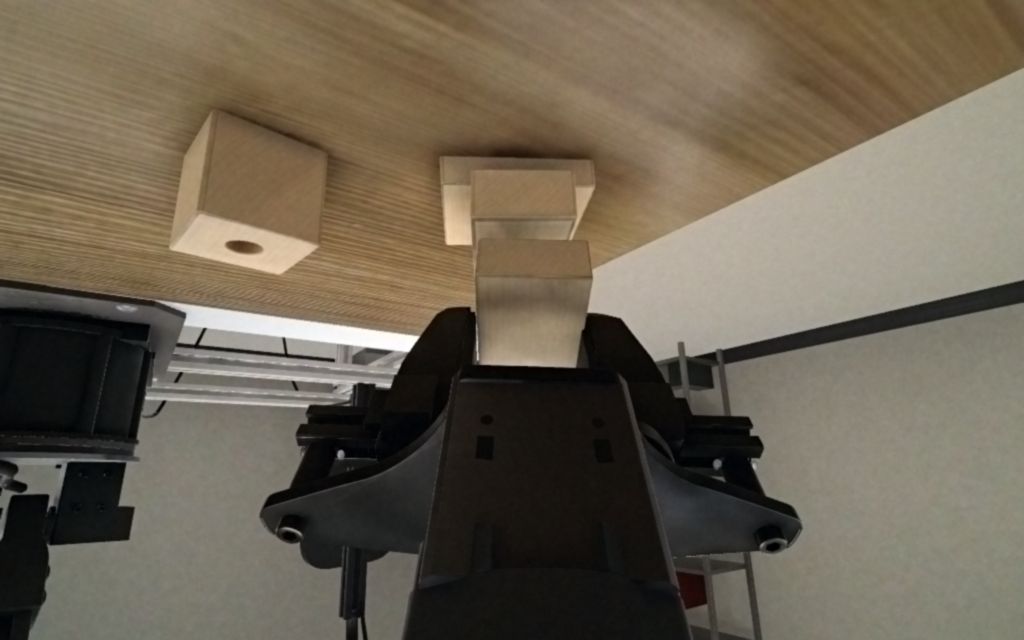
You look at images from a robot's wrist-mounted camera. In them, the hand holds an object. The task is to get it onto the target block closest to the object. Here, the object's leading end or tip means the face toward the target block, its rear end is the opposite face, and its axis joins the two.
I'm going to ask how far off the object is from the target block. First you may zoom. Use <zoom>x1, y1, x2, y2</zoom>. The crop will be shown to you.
<zoom>340, 110, 680, 450</zoom>
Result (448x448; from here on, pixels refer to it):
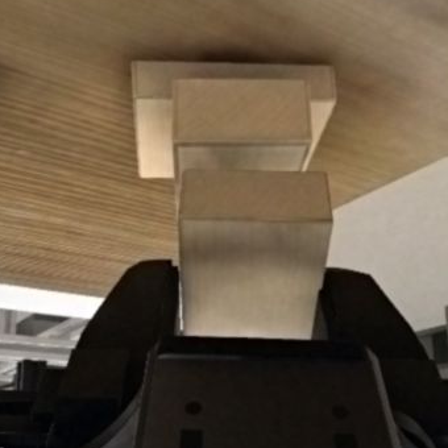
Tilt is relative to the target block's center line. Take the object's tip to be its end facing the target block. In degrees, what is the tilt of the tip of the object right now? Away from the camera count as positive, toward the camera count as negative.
+26°
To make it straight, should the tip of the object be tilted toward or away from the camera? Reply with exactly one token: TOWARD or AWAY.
TOWARD
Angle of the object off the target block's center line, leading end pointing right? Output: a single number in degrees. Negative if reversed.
+1
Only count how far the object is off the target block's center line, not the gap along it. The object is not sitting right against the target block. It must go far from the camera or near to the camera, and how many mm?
Far from the camera, by 5.3 mm.
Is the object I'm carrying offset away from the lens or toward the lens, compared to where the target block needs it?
It's offset toward the lens.
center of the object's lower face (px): (248, 272)
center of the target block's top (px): (235, 201)
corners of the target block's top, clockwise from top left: (170, 143), (314, 143), (280, 241), (178, 242)
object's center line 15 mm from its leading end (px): (249, 323)
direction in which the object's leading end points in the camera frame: [0.01, -0.73, 0.68]
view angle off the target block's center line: 67°
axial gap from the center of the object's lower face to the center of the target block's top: 20.0 mm
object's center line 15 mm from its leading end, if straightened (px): (250, 336)
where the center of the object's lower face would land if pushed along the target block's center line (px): (245, 192)
